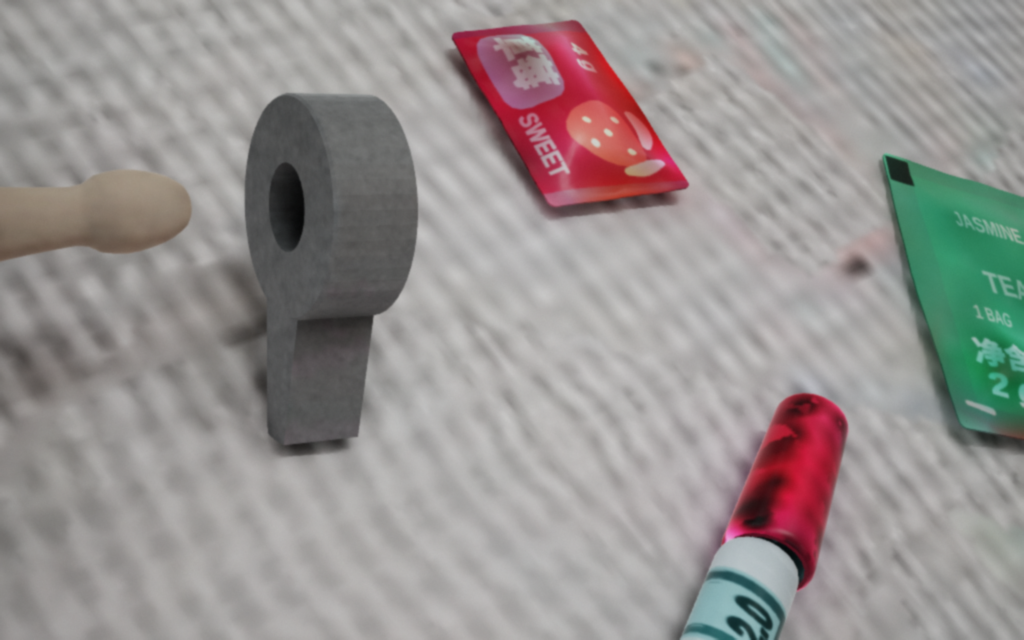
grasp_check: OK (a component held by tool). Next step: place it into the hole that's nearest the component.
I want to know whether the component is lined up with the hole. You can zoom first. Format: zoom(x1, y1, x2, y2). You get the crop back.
zoom(0, 0, 570, 570)
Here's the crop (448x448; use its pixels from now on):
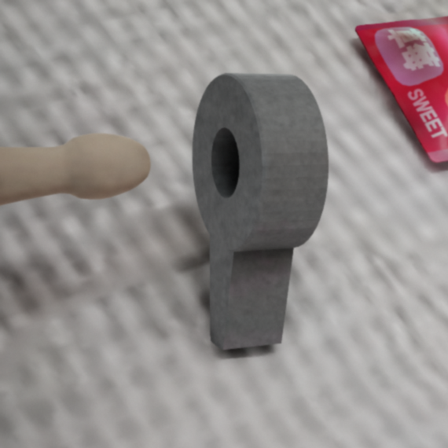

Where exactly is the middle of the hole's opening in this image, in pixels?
[225, 163]

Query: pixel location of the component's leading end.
[148, 161]

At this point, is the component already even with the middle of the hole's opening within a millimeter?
no

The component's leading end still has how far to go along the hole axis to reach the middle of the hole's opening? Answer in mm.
18.5 mm

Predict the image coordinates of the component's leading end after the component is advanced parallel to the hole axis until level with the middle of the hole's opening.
[231, 159]

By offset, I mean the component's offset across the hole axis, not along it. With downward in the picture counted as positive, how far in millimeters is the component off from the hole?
-0.7 mm

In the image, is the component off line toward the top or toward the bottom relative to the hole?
Toward the top

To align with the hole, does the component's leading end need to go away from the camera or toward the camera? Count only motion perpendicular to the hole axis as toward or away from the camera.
away

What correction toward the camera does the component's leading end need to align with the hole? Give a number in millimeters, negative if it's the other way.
-3.6

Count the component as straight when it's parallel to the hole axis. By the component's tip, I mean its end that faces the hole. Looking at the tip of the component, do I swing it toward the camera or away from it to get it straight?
Away

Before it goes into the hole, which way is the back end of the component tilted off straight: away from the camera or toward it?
The back end is tilted 4° away from the camera.

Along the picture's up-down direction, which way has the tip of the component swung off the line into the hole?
Upward

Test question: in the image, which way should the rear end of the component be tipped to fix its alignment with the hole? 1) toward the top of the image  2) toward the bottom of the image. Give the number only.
1
